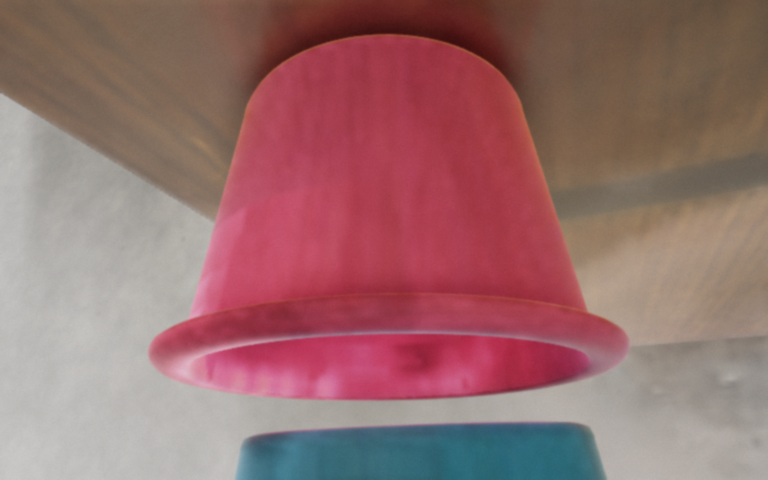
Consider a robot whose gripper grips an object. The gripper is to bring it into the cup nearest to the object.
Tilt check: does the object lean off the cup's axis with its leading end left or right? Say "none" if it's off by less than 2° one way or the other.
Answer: none
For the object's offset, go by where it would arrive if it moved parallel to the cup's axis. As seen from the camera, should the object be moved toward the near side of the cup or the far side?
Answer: near
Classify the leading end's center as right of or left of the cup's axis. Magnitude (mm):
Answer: right, 3.9 mm
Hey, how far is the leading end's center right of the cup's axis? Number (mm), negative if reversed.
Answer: 3.9
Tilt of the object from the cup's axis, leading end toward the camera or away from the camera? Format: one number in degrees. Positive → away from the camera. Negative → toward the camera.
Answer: -1
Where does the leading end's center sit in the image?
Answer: (414, 431)
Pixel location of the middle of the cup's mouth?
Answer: (388, 378)
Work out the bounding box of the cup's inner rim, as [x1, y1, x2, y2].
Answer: [187, 335, 587, 399]
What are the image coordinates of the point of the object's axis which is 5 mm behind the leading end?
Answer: (415, 463)
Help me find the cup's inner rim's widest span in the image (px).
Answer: 401 px
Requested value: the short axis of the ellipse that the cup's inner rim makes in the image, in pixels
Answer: 64 px
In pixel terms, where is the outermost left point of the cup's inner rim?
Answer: (200, 382)
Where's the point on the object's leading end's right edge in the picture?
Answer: (582, 425)
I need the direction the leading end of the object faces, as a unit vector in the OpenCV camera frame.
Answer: [-0.03, -0.92, 0.38]
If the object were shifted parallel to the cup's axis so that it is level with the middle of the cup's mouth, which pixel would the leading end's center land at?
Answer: (412, 385)
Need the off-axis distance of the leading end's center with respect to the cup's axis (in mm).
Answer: 10.3 mm
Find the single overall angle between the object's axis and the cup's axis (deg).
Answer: 1°
